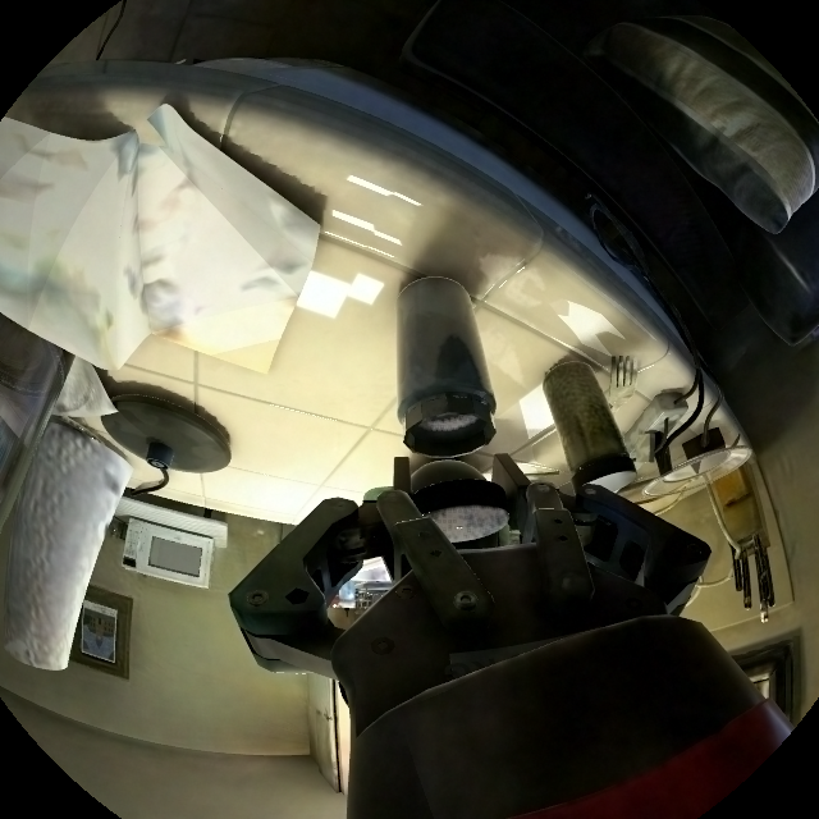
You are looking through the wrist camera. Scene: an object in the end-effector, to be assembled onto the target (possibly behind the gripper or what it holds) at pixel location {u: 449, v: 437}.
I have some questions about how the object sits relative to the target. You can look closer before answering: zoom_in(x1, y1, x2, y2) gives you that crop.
zoom_in(360, 370, 540, 550)
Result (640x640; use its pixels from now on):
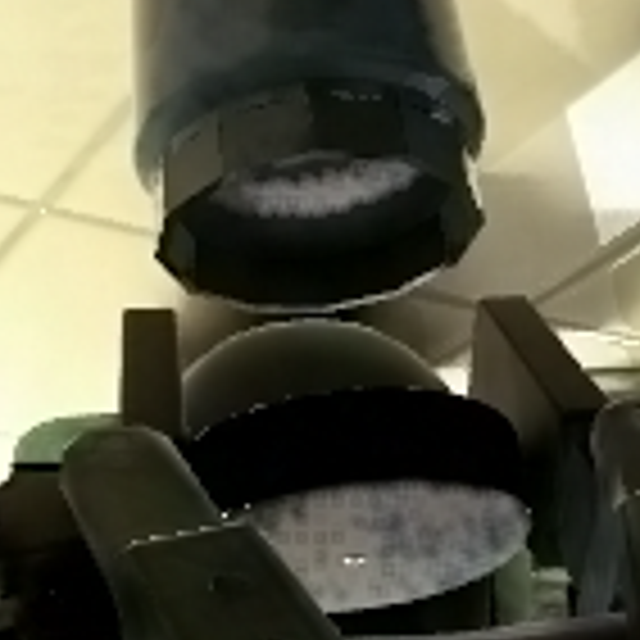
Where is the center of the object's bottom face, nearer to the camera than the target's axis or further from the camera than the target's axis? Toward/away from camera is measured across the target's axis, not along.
further
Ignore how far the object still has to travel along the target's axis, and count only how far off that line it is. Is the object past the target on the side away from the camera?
Yes
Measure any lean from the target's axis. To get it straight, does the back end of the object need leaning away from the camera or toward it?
Away from the camera
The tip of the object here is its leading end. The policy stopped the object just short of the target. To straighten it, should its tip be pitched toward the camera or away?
Its tip should be pitched toward the camera.
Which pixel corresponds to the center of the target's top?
(320, 241)
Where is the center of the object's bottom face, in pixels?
(345, 468)
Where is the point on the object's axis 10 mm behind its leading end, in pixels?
(352, 541)
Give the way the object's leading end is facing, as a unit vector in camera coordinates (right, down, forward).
[-0.03, -0.77, 0.64]
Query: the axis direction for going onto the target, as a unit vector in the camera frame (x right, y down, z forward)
[-0.04, -0.83, 0.55]
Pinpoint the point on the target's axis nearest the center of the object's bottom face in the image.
(338, 400)
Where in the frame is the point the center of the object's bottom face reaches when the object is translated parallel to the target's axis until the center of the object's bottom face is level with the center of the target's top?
(330, 327)
